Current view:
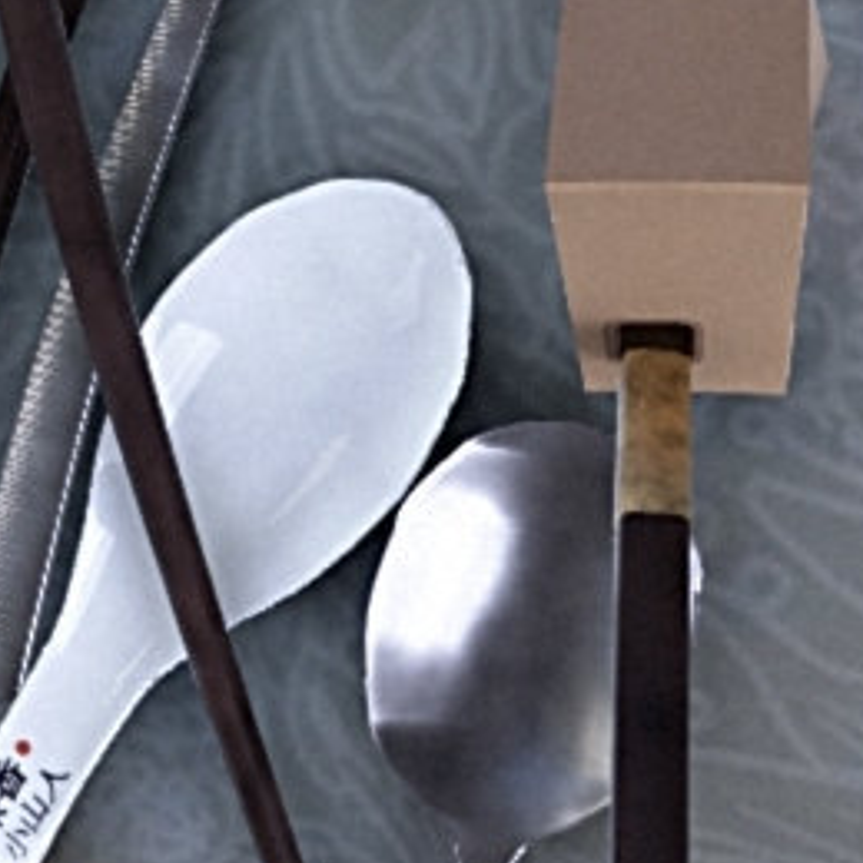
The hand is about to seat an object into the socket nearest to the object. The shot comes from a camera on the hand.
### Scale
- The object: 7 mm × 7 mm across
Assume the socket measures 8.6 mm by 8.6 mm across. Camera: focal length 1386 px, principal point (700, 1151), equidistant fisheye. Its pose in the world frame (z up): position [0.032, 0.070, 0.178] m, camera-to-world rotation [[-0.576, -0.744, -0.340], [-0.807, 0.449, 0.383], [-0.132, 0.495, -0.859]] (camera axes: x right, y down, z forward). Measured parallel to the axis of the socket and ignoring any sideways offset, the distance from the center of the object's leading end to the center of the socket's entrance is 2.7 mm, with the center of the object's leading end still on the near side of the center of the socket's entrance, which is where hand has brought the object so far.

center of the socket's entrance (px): (654, 342)
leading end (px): (654, 365)
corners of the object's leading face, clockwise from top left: (624, 341), (693, 347), (683, 389), (617, 384)
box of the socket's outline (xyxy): [609, 322, 696, 362]
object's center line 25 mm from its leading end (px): (651, 557)
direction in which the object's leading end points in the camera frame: [0.00, -0.99, 0.16]
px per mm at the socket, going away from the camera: 4.5
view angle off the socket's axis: 60.6°
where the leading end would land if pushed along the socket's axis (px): (655, 343)
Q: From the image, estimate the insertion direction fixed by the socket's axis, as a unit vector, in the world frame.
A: [0.75, -0.50, -0.44]
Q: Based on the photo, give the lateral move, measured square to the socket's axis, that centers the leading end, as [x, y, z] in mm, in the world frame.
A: [0.2, 0.0, 0.3]
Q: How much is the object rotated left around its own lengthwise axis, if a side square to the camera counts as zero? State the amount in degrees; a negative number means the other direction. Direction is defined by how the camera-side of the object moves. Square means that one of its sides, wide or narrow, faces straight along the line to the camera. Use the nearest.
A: -7.2
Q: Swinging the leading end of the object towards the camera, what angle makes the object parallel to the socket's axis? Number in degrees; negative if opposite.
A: +13.5
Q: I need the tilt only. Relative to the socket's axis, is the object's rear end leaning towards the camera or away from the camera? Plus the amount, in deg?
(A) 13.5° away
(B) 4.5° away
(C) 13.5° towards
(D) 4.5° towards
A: C
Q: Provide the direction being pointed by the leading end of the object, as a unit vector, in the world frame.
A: [0.68, -0.38, -0.63]
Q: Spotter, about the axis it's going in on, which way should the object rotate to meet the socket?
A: Counterclockwise
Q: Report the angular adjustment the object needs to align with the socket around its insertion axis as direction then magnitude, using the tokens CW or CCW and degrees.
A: CCW 9.7
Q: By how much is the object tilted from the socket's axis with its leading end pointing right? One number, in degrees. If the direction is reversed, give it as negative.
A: -1.1
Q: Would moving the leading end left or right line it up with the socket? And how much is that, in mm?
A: 0.2 mm left
